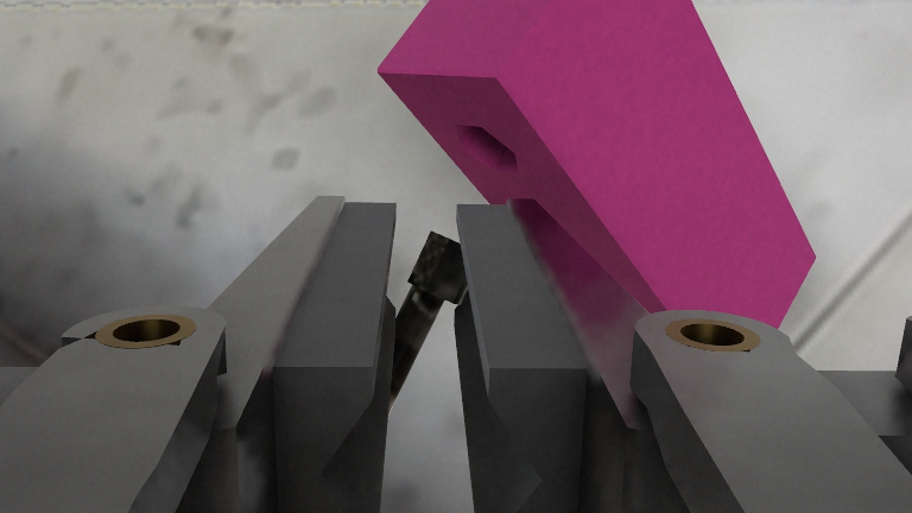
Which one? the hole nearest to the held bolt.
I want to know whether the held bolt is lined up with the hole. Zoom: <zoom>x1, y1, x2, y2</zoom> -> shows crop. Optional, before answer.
<zoom>310, 60, 660, 410</zoom>
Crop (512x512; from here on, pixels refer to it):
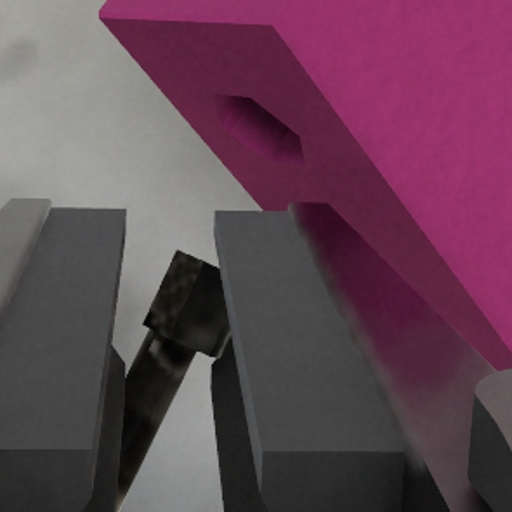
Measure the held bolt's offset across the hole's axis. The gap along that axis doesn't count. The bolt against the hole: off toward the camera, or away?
toward the camera
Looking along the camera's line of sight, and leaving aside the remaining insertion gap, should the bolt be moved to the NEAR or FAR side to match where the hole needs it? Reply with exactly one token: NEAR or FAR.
FAR
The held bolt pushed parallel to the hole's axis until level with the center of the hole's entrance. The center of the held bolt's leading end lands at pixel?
(299, 144)
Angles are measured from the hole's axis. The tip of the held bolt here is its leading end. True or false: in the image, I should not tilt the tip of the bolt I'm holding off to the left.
True
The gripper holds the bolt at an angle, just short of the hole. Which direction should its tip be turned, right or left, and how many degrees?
Right, 9 degrees
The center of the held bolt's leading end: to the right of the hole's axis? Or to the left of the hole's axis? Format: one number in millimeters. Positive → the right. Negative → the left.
4.4
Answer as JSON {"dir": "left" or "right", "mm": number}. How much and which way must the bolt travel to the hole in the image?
{"dir": "left", "mm": 4.4}
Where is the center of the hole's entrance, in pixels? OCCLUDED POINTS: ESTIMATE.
(259, 130)
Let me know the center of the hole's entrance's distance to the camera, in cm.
13.2 cm
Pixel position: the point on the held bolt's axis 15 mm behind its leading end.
(153, 399)
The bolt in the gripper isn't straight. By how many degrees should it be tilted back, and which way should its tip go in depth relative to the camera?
14°, tip away from the camera
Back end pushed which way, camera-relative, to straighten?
Toward the camera.
